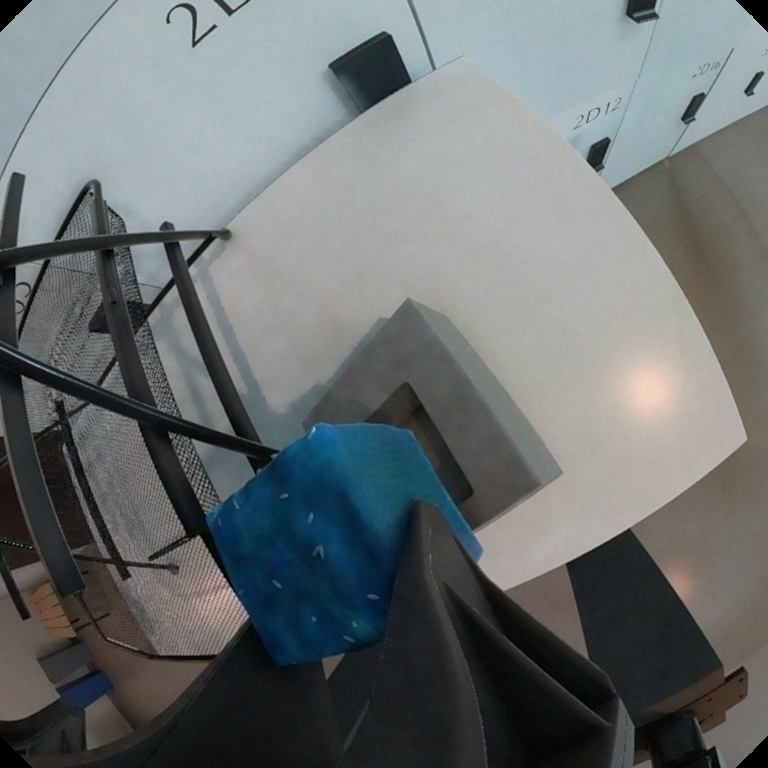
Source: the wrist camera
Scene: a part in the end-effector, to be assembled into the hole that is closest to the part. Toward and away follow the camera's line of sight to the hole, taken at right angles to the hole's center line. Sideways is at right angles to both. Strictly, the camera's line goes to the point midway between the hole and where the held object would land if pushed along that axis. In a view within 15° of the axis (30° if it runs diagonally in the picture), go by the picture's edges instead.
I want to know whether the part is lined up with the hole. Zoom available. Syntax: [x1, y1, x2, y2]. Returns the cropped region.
[130, 308, 590, 768]
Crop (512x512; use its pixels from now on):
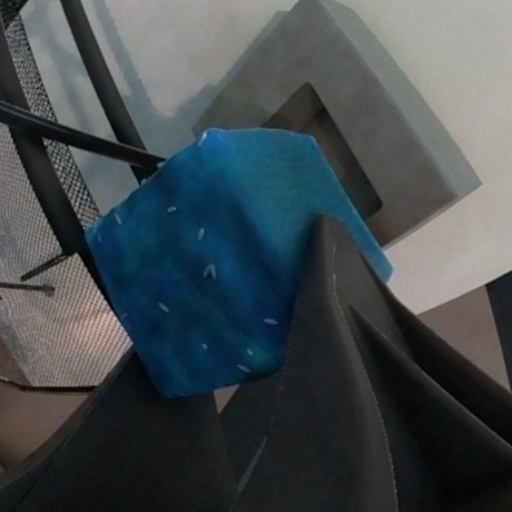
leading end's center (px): (285, 241)
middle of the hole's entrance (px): (292, 182)
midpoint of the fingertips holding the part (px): (241, 269)
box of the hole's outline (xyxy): [223, 78, 386, 276]
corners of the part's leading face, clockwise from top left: (196, 209), (310, 129), (397, 272), (263, 333)
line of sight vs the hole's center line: 40°
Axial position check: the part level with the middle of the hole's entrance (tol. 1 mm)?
no
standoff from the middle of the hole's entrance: 0.0175 m
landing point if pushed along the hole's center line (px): (314, 233)
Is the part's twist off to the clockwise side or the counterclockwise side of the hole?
clockwise
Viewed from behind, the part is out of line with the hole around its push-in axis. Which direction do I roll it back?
Counterclockwise
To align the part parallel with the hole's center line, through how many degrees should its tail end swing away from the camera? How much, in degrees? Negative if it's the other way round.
+14
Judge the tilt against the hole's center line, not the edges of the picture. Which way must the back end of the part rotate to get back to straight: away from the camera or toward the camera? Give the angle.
Away from the camera, 14°
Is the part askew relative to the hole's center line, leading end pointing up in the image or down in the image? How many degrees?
up, 3°
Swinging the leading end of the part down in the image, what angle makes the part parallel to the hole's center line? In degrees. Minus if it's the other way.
+3
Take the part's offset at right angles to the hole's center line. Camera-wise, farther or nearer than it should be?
Nearer
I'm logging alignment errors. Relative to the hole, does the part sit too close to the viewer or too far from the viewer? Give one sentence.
It sits too close to the viewer.
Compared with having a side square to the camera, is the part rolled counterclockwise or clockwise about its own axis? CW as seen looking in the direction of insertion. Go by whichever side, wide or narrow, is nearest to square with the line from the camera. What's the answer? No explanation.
counterclockwise
